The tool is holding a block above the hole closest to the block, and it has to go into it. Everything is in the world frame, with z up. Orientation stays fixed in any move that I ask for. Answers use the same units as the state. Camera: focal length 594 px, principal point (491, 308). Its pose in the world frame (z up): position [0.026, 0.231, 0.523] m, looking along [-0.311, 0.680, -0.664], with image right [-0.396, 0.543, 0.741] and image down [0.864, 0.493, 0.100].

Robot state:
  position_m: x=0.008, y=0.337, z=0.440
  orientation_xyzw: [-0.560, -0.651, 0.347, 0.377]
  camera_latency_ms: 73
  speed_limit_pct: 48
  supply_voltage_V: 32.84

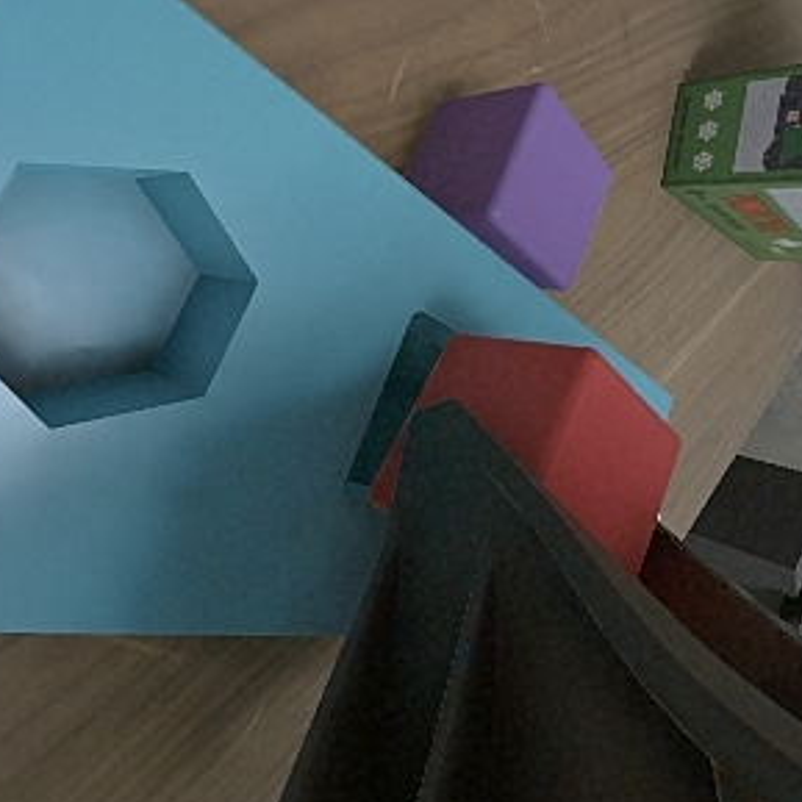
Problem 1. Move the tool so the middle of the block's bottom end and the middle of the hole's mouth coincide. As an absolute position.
x=0.005, y=0.331, z=0.435
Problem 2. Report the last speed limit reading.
48%
